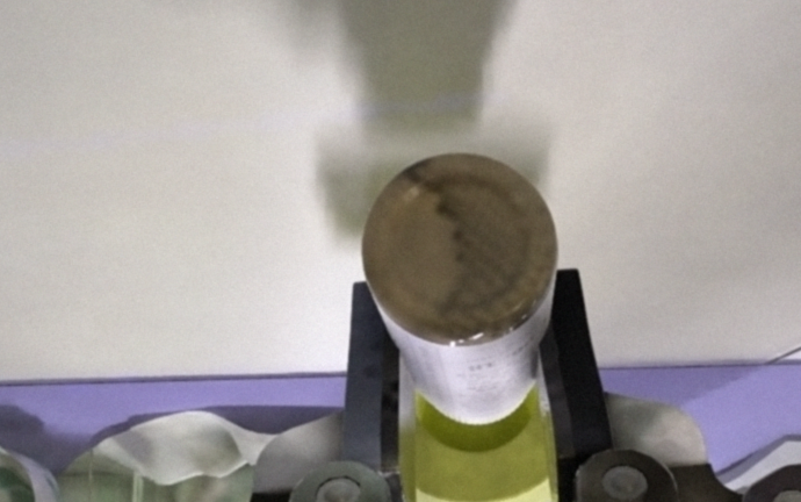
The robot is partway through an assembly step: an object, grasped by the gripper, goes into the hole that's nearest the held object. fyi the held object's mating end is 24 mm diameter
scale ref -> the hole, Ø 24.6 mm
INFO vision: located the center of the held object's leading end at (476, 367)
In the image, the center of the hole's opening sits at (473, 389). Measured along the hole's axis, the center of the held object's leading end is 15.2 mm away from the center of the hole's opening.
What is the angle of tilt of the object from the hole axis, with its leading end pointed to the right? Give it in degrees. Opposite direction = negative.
0.8
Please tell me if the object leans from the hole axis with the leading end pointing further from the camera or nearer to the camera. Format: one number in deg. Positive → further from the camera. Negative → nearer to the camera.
5.0
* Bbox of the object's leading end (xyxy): [418, 311, 533, 425]
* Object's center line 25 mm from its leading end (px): (472, 336)
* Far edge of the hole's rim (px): (470, 328)
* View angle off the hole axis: 15.7°
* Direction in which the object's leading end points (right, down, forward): [0.08, 0.28, 0.96]
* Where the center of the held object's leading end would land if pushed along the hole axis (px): (477, 390)
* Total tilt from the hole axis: 5.1°
